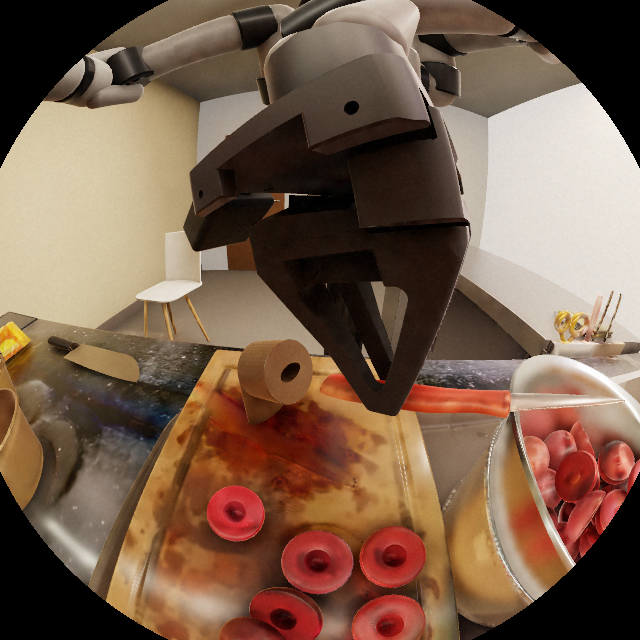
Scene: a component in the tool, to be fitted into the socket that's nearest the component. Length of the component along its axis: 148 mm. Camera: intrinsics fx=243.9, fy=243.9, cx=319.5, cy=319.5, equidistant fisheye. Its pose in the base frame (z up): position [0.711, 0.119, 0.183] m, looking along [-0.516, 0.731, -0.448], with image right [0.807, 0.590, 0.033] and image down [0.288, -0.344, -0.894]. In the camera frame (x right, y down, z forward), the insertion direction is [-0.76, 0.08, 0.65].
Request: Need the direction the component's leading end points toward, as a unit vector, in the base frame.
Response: [-0.95, 0.00, -0.32]
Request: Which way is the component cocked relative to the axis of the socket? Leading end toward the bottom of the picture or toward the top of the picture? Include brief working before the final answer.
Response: Leading end at (326, 383)
50 mm back along its center line: (417, 397)
If it were straight, that would be at (417, 390)
The difference has a component of 7.5 px toward the bottom of the picture
At about 2.31 px/mm, that's 7.5 / 2.31 = 3.2 mm
Its back end leans asin(3.2 / 50) = 4° that way, so its leading end points toward the top of the picture
Answer: up
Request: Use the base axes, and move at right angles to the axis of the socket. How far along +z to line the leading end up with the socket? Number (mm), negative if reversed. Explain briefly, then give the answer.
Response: Move toward the bottom of the picture ≈ -4.4 mm, along [0.32, -0.56, -0.76]
Move to the far side ≈ -2.6 mm, along [0.22, 0.83, -0.52]
z: -4.4 × -0.76 + -2.6 × -0.52 = 4.7 mm
Answer: 4.7
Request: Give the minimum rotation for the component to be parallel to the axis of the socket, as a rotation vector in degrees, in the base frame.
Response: [0, -4, 0]
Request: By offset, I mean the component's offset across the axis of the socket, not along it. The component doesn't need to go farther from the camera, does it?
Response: No, it doesn't.
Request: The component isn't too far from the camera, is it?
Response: Yes, it is.
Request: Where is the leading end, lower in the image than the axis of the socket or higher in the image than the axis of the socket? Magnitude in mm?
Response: 4.4 mm lower
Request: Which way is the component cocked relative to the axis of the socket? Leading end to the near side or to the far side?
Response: near side
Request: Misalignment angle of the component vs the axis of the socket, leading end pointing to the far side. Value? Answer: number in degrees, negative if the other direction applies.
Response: -2
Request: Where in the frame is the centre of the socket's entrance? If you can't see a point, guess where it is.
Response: (290, 372)
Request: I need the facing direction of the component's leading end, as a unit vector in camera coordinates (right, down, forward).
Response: [-0.77, 0.01, 0.63]
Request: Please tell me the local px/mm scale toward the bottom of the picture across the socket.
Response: 1.7
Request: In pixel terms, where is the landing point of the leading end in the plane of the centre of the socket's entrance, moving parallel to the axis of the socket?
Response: (293, 379)
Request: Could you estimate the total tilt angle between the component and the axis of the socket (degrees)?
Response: 4
